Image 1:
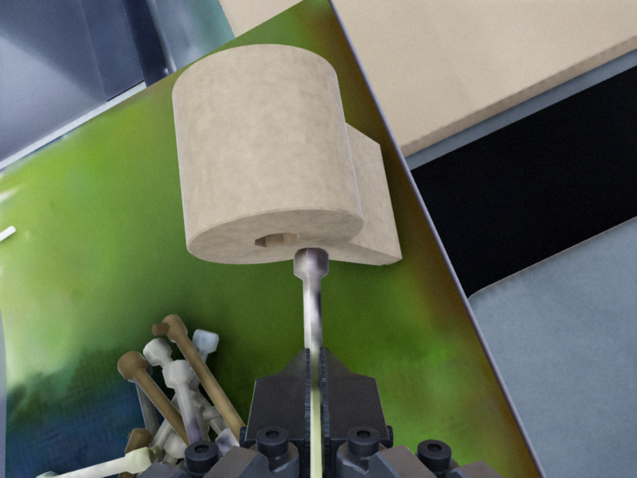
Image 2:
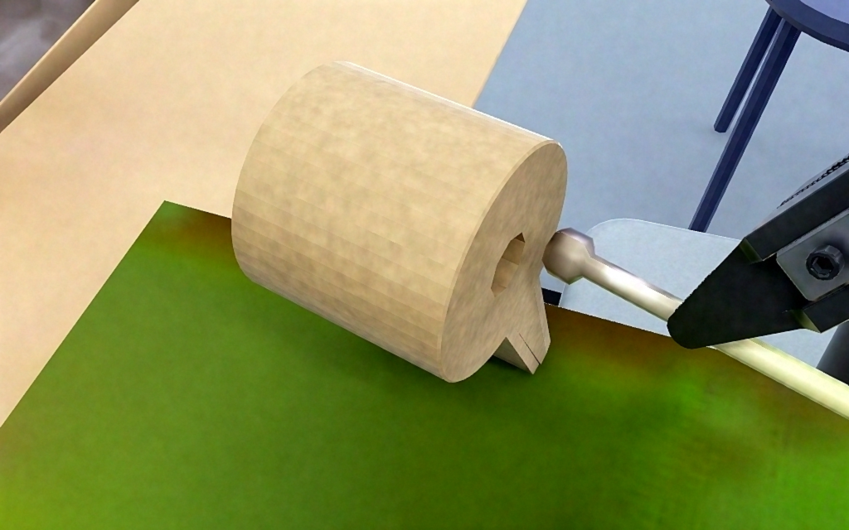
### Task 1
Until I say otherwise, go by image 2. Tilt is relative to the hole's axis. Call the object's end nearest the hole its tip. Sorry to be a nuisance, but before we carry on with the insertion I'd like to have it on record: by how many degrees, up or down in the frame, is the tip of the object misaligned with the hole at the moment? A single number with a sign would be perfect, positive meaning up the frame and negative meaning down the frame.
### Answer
+4°

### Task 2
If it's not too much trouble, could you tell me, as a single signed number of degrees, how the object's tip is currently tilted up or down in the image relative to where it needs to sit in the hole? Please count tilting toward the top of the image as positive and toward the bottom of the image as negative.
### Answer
+4°

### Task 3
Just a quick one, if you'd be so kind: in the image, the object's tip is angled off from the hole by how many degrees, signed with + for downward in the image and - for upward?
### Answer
-4°

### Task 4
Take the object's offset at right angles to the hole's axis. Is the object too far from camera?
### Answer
Yes

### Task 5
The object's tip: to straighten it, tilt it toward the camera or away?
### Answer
Toward, by 5°.

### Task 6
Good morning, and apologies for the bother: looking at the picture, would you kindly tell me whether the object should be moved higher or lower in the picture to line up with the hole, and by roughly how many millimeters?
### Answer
Lower, by 7.4 mm
